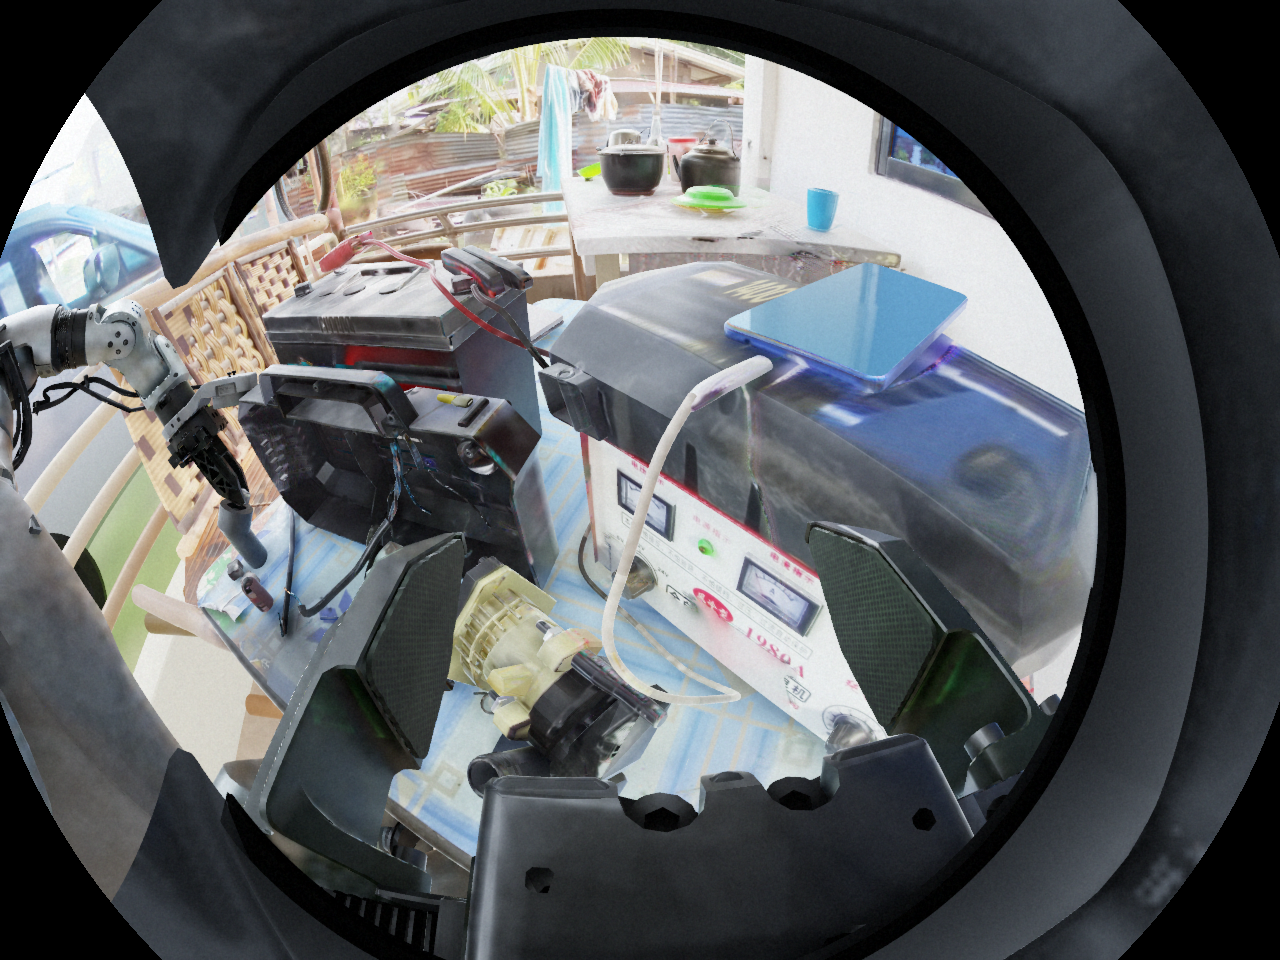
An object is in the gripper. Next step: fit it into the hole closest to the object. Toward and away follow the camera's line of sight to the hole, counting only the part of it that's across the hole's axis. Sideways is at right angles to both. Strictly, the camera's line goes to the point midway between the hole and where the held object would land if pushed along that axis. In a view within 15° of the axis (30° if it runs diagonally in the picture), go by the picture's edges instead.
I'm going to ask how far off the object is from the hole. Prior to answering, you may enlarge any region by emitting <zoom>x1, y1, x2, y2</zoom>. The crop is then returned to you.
<zoom>180, 460, 280, 560</zoom>
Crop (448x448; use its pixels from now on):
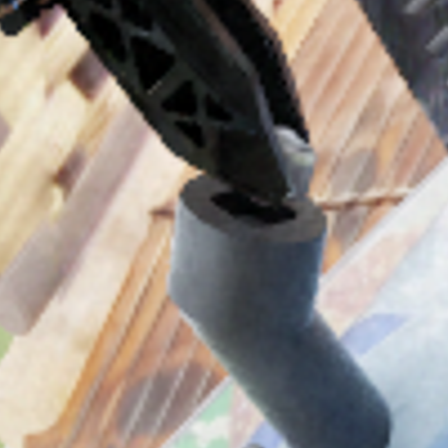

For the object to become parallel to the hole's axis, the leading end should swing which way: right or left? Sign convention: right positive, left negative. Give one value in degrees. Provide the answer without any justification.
4
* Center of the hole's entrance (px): (253, 206)
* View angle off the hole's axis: 67°

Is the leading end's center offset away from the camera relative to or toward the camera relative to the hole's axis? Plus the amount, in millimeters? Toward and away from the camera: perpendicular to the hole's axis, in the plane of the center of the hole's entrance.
Can't tell exactly from this view: probably between 6.0 mm toward and 6.0 mm away. I'd look again from closer, or from another side.
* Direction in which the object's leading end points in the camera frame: [-0.43, 0.90, 0.04]
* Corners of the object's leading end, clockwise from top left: (217, 171), (271, 167), (313, 202), (259, 208)
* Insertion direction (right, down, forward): [-0.38, 0.92, 0.08]
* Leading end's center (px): (265, 187)

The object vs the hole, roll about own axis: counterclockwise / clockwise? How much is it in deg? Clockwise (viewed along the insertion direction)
Hard to tell from this view: somewhere between 32° clockwise and 2° clockwise. A closer look or another angle would help.

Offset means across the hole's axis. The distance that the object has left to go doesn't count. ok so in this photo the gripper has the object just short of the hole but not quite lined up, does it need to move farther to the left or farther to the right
farther to the left

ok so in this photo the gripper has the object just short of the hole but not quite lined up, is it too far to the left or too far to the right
too far to the right
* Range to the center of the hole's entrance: 55.3 cm
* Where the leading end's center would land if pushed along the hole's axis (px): (262, 205)
